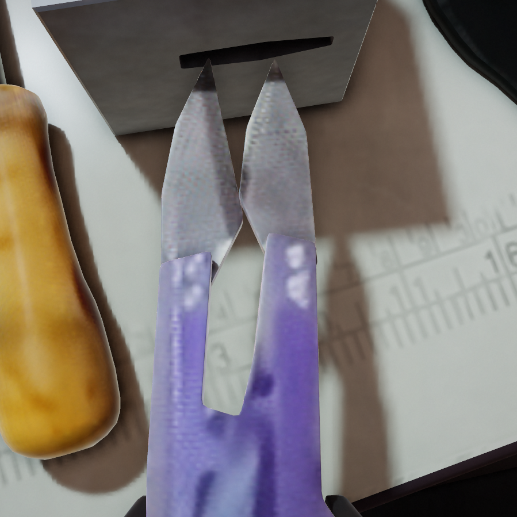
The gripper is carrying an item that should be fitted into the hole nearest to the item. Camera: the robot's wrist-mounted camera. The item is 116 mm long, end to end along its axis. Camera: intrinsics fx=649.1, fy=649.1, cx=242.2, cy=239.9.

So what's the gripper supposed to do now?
Swing the item's tail end 9° right and 10° away from the camera, pivoting on its leading end. Move the item 3 mm right and 6 mm away from the camera. Then push it straight in.
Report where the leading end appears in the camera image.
(241, 59)
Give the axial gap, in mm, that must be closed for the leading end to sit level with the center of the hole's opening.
4 mm
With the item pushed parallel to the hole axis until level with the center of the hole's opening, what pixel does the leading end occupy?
(238, 41)
